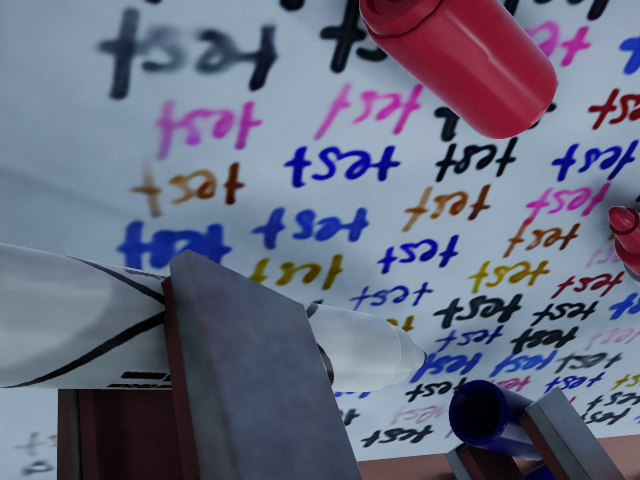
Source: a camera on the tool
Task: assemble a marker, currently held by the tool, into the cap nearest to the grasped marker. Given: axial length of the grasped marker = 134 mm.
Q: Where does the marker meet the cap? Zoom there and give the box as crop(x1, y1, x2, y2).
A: crop(290, 240, 530, 480)
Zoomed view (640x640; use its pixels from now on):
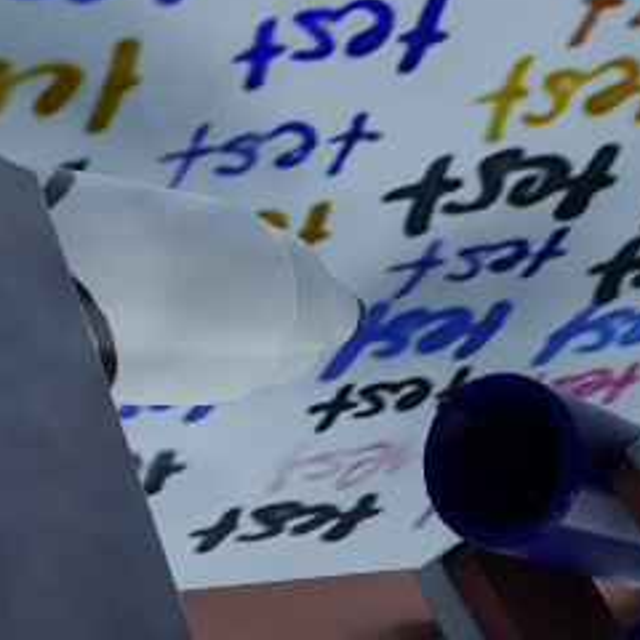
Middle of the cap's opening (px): (495, 458)
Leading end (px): (360, 316)
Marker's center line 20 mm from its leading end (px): (251, 305)
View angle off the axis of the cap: 31 degrees
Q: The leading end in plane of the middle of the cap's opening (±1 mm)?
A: No
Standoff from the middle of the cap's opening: 21.4 mm
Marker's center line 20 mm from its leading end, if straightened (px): (225, 261)
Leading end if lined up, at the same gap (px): (371, 414)
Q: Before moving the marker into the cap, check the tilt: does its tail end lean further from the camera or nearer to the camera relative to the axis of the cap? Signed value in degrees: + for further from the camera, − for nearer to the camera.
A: -10
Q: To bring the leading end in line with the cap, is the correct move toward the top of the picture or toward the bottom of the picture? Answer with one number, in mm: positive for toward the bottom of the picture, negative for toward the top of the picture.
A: 7.6
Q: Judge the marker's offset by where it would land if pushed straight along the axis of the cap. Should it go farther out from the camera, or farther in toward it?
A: Farther in toward the camera, 4.5 mm.
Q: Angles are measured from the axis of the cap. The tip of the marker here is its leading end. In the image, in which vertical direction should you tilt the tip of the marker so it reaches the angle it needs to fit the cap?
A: Down
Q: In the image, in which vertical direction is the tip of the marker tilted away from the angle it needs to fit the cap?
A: Up
